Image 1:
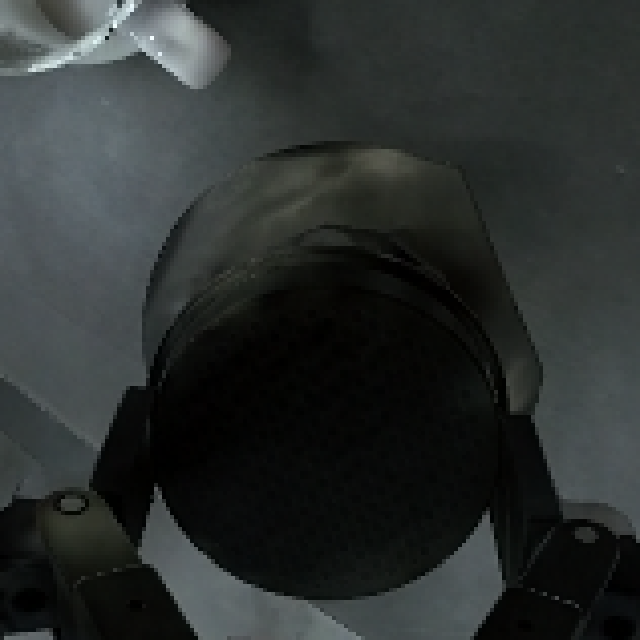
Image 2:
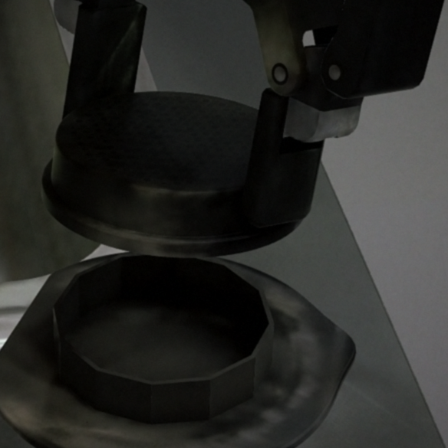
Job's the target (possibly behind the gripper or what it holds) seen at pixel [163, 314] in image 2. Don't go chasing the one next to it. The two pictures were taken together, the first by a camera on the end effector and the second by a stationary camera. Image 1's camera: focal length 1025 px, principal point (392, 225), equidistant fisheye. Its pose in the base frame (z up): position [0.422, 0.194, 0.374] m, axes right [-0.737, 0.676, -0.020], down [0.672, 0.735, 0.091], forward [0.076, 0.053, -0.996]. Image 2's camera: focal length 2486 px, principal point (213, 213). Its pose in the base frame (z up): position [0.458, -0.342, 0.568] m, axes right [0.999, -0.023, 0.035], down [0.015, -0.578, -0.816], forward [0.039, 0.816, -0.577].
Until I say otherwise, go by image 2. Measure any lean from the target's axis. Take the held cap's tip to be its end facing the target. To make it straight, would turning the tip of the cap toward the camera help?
No
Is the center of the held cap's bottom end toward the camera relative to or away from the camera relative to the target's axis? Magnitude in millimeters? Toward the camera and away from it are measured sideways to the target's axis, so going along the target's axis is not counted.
away, 3.3 mm
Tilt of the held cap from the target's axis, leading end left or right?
left
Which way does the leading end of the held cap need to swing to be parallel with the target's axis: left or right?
right
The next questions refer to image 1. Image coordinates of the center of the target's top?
(337, 359)
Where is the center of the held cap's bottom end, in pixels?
(326, 418)
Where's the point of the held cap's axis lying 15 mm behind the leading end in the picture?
(326, 449)
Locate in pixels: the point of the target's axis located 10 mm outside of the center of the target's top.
(334, 368)
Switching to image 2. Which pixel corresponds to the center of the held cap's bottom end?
(174, 198)
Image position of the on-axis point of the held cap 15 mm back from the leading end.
(177, 149)
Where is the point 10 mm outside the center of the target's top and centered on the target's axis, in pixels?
(164, 287)
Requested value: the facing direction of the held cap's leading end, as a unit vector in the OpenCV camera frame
[-0.06, 0.89, 0.45]
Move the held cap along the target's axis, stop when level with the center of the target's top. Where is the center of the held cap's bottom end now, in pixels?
(171, 308)
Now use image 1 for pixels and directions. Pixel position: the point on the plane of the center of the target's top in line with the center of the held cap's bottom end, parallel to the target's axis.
(340, 374)
